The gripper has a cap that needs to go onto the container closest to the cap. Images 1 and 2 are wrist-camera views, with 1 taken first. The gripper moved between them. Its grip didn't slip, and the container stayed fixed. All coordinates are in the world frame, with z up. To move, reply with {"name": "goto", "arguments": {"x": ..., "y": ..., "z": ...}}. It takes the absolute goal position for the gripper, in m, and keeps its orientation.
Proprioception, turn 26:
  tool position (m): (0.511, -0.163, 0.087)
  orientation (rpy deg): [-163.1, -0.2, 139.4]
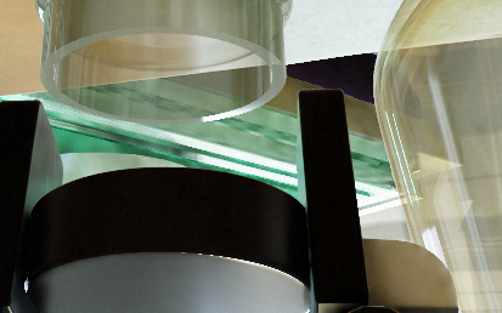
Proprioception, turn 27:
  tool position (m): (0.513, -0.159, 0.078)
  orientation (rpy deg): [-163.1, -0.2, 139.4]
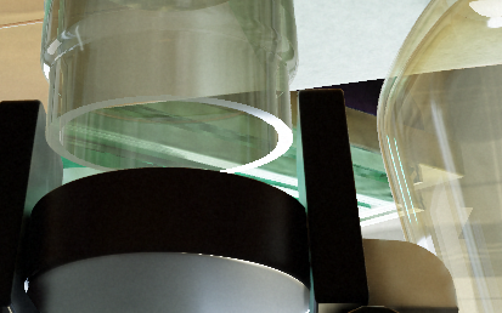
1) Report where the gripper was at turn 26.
(0.511, -0.163, 0.087)
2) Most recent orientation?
[-163.1, -0.2, 139.4]
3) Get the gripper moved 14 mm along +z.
{"name": "goto", "arguments": {"x": 0.513, "y": -0.159, "z": 0.092}}
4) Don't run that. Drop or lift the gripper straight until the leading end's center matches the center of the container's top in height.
{"name": "goto", "arguments": {"x": 0.513, "y": -0.159, "z": 0.066}}
